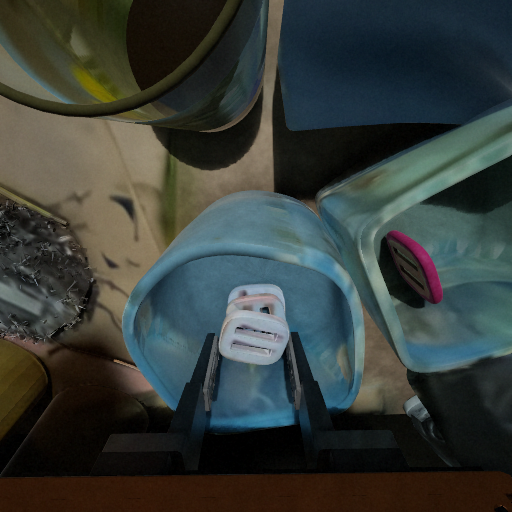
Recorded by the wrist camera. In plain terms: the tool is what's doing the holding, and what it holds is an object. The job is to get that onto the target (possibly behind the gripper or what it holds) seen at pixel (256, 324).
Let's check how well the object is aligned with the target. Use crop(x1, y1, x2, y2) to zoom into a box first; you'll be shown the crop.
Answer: crop(190, 260, 310, 380)
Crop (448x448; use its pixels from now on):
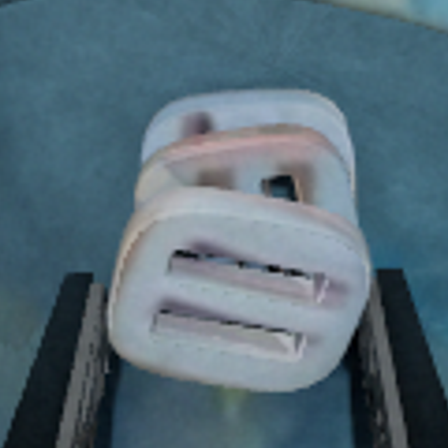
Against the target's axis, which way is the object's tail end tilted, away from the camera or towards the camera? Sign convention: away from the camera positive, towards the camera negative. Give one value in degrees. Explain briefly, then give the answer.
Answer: If it were straight, the object would be seen about 41° from end-on
It's seen about 47° from end-on
Its tail end leans 47 - 41 = 6° away from the camera, so its leading end points towards the camera
Final answer: 6
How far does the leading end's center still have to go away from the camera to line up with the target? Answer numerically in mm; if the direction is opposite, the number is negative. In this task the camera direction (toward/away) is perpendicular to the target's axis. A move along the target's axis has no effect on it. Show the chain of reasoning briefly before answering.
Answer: Leading end at (236, 280), target at (248, 242)
Gap along the axis ≈ 12.9 mm
Pushed straight on, it lands at (238, 229)
Its miss has a component of 12.8 px towards the camera
Scale that way ≈ 4.58 px/mm
Offset = 12.8 / 4.58 = 2.8 mm
Final answer: 2.8
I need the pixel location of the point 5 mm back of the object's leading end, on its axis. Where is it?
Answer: (236, 304)
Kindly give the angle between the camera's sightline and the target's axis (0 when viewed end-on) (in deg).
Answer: 39
